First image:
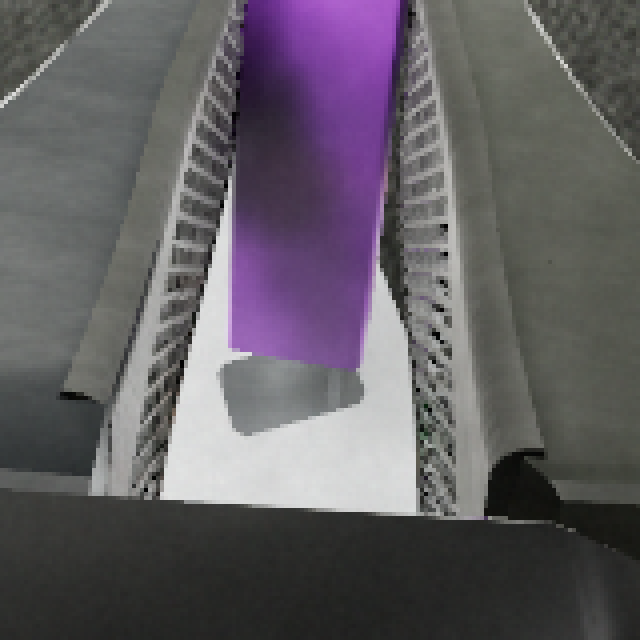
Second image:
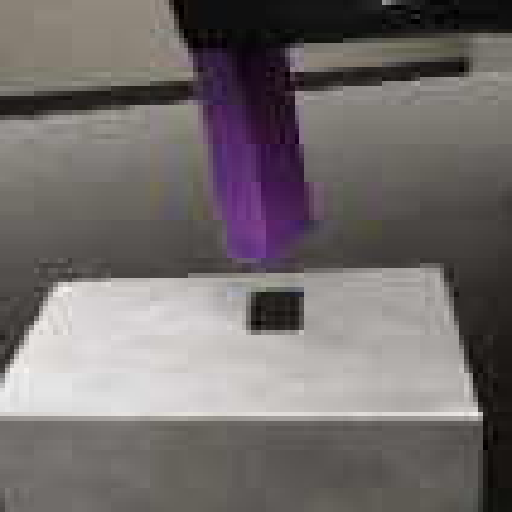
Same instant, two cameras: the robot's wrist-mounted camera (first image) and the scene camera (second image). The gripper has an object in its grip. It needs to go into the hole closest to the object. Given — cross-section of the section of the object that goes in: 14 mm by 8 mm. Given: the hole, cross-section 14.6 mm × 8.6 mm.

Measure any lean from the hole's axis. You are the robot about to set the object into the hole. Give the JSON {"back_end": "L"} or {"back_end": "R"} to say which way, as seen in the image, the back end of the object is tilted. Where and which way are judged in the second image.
{"back_end": "L"}

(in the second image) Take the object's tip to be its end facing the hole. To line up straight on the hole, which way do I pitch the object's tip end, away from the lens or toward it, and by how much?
Away from the lens, 2°

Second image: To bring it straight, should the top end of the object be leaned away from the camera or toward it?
Lean it 2 degrees toward the camera.

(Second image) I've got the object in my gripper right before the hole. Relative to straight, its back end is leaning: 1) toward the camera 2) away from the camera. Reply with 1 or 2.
2

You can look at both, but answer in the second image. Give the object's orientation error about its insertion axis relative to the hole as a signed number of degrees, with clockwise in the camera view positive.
27°

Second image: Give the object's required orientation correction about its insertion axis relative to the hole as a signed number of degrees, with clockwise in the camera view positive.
-27°

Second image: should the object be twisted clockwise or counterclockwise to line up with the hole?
counterclockwise
